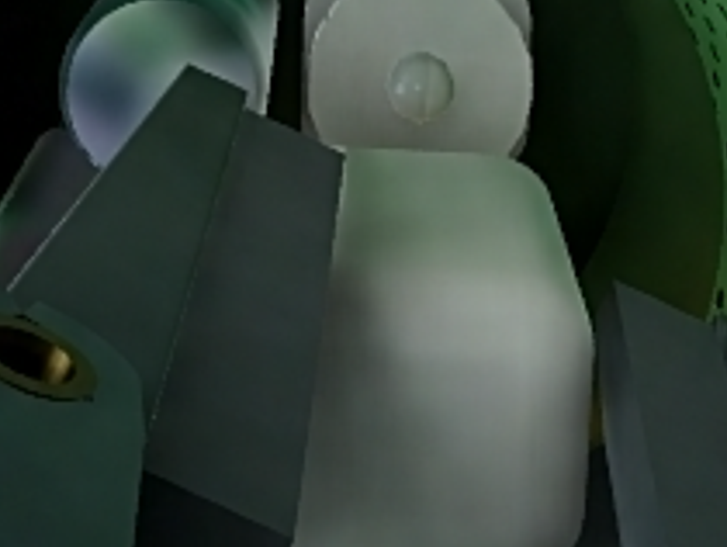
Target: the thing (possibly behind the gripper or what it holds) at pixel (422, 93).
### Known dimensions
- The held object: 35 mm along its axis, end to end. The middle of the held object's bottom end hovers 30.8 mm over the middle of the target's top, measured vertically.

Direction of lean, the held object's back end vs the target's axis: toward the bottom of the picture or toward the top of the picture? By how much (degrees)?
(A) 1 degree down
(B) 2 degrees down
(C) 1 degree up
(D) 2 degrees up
B
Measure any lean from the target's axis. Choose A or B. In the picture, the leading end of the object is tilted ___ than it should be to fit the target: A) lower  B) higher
B
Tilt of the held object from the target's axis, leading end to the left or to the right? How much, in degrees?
right, 1 degree
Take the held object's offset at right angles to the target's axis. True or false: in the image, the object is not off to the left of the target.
False
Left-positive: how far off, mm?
2.4 mm
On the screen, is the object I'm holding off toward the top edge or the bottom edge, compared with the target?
bottom
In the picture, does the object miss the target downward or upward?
It misses downward in the picture.
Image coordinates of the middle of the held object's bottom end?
(409, 280)
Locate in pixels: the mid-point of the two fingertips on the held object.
(411, 361)
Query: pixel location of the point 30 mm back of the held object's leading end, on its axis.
(417, 411)
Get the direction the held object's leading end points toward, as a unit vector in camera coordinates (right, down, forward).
[0.00, -0.04, 1.00]
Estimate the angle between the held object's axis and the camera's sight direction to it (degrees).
16 degrees
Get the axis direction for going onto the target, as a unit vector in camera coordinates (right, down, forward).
[-0.02, -0.01, 1.00]
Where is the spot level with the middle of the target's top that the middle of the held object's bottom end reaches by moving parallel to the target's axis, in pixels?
(395, 195)
